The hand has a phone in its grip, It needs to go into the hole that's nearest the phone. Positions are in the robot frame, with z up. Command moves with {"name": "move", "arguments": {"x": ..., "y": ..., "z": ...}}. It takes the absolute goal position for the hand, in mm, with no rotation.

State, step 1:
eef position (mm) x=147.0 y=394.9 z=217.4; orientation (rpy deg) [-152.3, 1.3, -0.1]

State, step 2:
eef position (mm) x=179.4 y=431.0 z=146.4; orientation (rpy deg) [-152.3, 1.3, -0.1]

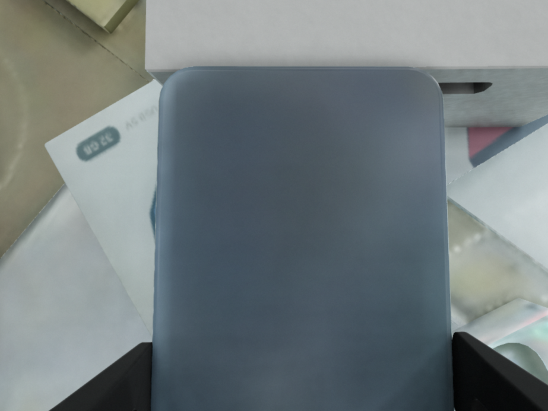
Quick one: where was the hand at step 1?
x=147.0 y=394.9 z=217.4
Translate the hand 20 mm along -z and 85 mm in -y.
{"name": "move", "arguments": {"x": 179.4, "y": 346.0, "z": 126.4}}
